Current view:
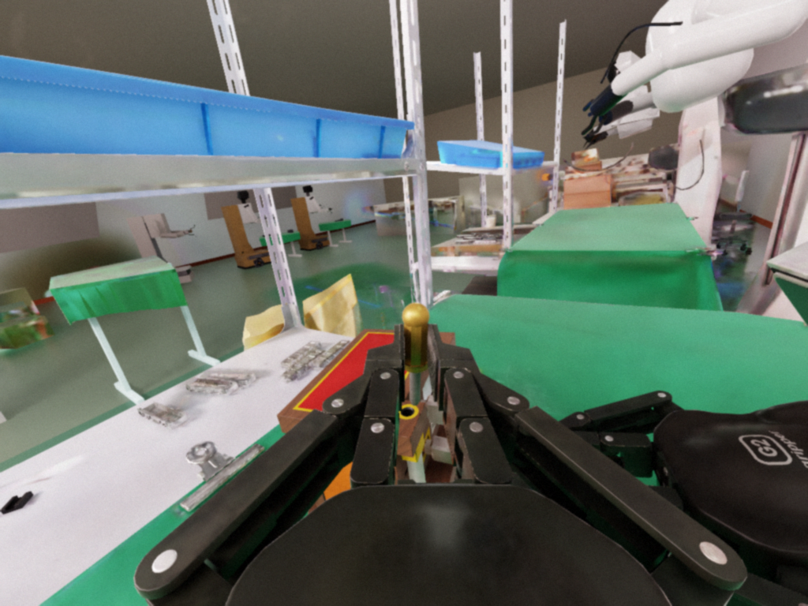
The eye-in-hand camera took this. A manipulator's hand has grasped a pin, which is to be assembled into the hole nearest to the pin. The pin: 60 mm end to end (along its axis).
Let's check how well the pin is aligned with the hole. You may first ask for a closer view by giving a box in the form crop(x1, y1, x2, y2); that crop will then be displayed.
crop(380, 340, 480, 440)
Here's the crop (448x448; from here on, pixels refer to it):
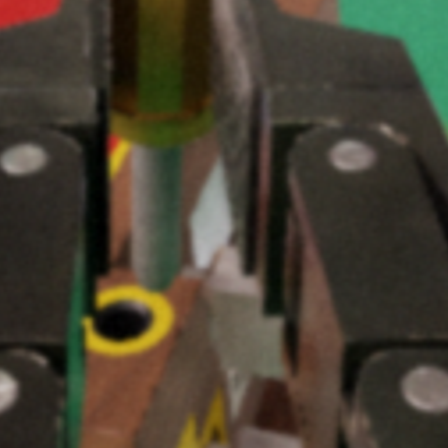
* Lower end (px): (155, 284)
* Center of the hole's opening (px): (122, 319)
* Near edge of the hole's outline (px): (124, 338)
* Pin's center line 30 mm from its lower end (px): (157, 73)
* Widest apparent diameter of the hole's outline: 56 px
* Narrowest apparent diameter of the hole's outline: 37 px
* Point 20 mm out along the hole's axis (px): (104, 190)
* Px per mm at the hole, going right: 7.7
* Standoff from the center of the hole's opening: 7.6 mm
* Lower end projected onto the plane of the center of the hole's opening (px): (161, 333)
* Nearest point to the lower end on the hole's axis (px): (115, 271)

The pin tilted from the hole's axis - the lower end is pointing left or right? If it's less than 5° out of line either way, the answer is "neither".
Left

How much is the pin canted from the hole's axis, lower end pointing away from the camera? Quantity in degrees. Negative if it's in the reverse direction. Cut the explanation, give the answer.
0

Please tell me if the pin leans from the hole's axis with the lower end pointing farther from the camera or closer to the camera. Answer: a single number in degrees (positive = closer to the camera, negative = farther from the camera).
0

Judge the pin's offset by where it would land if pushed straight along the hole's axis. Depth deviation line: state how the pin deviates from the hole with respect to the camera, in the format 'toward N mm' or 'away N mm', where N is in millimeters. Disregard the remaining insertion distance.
toward 3.6 mm
